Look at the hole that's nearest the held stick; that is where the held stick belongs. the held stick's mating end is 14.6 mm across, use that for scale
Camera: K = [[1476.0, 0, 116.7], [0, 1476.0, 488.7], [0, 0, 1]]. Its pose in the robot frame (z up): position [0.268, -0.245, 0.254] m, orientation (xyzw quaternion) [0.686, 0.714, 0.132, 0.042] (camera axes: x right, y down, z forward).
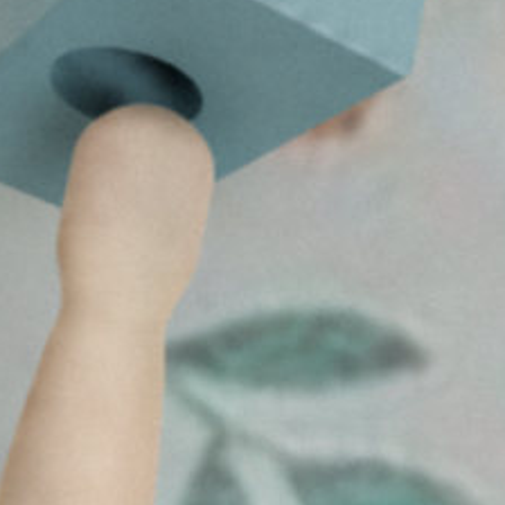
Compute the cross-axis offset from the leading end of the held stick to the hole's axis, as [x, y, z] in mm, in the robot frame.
[0.5, -3.3, -2.6]
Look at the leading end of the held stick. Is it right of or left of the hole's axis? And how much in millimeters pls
3.5 mm right
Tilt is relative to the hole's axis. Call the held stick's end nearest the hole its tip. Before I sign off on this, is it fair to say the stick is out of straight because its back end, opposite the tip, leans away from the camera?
Yes
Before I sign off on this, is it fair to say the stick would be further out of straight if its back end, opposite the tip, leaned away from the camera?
Yes
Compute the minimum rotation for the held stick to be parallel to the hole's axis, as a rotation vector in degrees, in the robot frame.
[0, -3, -1]
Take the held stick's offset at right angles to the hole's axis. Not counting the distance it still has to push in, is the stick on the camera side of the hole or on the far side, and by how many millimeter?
On the camera side, 2.4 mm.
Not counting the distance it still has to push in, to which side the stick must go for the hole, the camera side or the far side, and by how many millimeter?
To the far side, 2.4 mm.
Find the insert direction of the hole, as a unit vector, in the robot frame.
[-0.88, 0.20, -0.43]
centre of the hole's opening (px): [125, 90]
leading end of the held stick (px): [155, 111]
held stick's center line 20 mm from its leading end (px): [117, 293]
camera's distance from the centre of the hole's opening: 16.2 cm
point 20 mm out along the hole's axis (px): [88, 264]
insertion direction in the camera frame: [0.19, -0.95, 0.23]
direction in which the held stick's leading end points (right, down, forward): [0.19, -0.96, 0.18]
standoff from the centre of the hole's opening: 2.9 mm
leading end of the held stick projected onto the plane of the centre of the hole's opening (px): [160, 86]
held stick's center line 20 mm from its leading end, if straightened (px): [117, 289]
